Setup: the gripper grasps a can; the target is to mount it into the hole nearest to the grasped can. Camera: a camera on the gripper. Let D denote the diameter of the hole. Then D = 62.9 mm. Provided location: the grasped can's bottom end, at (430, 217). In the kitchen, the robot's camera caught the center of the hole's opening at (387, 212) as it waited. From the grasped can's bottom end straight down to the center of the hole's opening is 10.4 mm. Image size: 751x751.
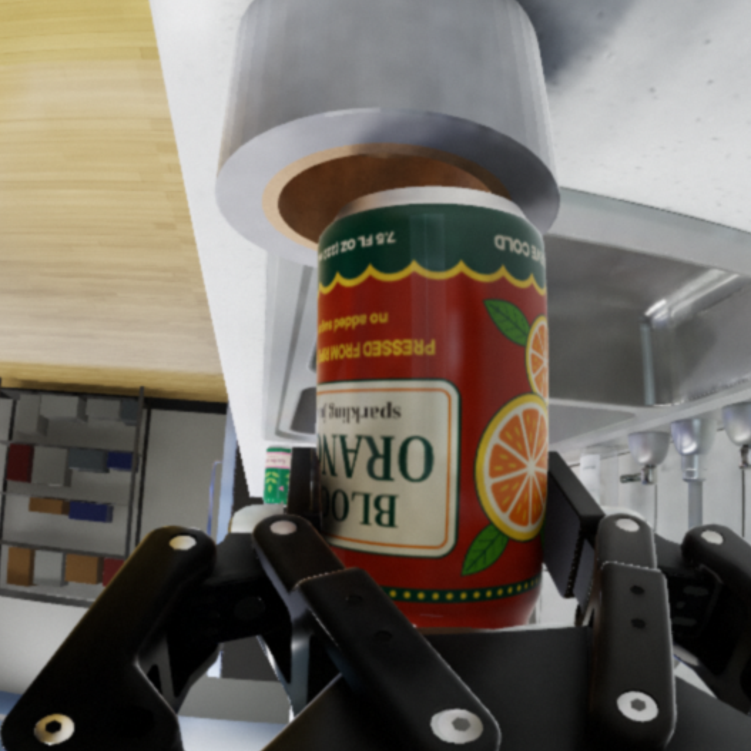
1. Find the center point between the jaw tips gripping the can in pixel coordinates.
(423, 476)

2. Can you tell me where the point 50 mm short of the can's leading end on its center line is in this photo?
(432, 412)

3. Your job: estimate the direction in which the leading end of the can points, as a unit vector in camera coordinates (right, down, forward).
[0.02, -1.00, 0.00]

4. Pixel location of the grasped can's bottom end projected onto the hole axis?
(386, 244)

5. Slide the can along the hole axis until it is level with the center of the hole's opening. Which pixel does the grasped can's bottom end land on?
(429, 183)

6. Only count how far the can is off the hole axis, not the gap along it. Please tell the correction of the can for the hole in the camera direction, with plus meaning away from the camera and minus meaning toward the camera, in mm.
+17 mm

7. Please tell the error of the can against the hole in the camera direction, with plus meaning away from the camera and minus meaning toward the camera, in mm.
-17 mm

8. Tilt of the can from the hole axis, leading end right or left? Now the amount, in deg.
left, 1 deg

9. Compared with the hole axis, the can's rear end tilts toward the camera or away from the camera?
away

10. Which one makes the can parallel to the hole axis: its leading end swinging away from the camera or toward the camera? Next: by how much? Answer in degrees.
away, 10 deg

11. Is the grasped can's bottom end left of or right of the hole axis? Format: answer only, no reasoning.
right
